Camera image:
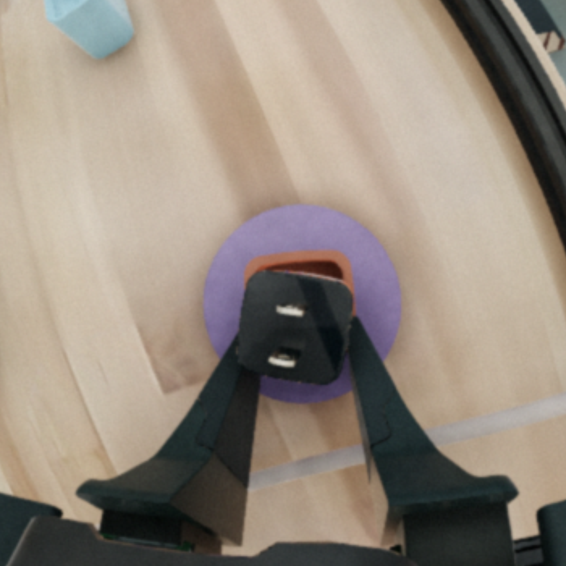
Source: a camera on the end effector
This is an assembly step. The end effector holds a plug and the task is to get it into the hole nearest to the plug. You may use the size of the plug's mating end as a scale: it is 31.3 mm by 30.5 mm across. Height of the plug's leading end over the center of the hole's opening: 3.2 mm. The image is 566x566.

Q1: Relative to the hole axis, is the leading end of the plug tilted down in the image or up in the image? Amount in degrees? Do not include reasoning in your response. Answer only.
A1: 1.0° up

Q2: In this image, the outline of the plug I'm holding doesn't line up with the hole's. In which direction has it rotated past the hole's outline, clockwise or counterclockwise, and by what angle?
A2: Clockwise, 13.5°.

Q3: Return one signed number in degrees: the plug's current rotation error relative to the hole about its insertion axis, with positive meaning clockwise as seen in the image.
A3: 13.5

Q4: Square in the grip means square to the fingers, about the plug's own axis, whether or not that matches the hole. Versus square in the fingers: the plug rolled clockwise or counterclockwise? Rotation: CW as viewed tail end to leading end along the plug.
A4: clockwise

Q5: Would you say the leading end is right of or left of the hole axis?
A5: right

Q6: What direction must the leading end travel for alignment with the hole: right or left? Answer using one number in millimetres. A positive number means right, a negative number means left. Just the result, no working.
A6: -2.9

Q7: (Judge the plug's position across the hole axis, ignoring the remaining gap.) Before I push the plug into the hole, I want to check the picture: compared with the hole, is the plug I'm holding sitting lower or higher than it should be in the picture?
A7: lower

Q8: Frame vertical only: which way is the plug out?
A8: Toward the bottom

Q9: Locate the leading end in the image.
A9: (306, 315)

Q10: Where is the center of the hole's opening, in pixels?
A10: (299, 305)

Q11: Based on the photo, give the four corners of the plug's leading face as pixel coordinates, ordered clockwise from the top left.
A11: (271, 267), (355, 281), (341, 362), (258, 347)

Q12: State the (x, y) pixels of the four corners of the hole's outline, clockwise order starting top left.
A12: (251, 263), (342, 256), (348, 347), (257, 352)

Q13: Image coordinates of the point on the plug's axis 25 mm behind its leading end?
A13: (298, 323)

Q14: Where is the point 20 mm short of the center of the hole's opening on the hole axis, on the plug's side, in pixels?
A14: (292, 309)

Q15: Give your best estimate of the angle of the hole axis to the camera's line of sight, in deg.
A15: 7.3

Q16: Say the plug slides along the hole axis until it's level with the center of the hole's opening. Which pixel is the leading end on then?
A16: (307, 314)

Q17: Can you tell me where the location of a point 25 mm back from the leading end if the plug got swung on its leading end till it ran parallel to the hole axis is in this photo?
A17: (298, 321)

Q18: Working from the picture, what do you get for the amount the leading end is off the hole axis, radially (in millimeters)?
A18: 4.4
